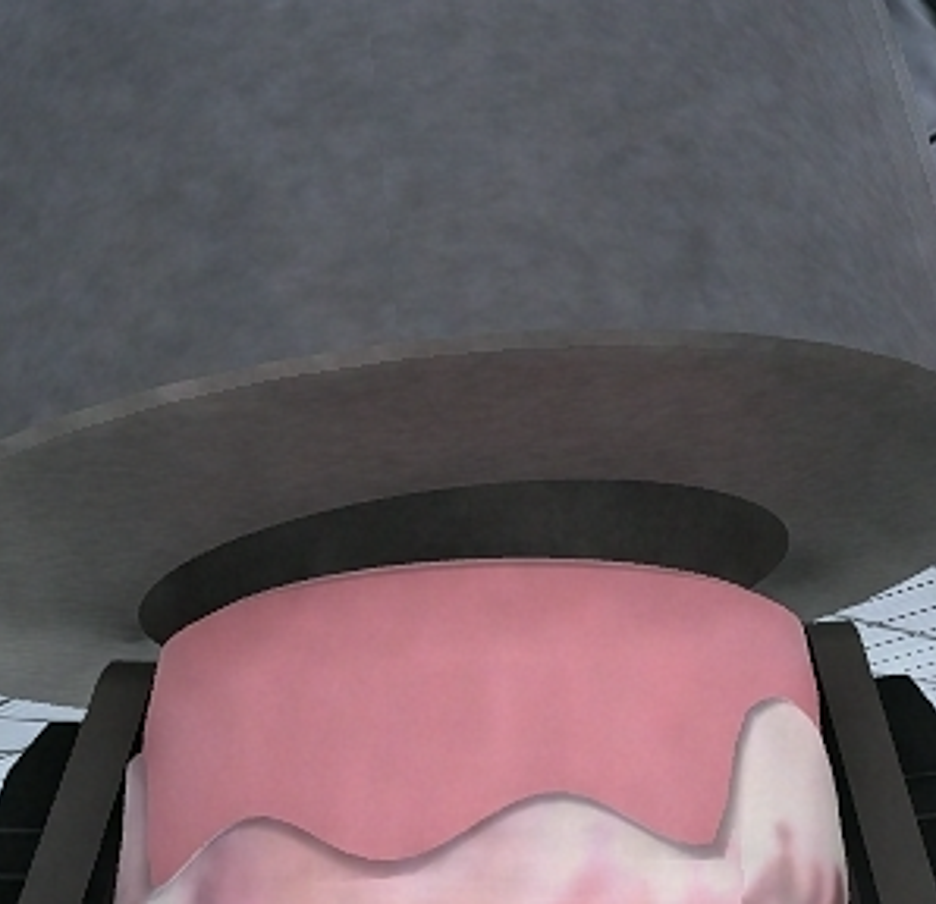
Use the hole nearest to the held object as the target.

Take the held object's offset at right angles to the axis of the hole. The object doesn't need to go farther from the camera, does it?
Yes, it does.
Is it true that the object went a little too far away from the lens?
No
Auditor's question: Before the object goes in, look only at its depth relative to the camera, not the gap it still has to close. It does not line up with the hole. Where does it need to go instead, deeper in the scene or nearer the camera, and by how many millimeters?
Deeper in the scene, 4.9 mm
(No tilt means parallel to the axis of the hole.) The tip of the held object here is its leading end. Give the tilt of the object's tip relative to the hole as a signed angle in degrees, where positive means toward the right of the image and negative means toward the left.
+5.1°
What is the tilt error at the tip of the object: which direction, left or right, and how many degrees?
Right, 5.1°
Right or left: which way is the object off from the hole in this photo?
It's off to the right.
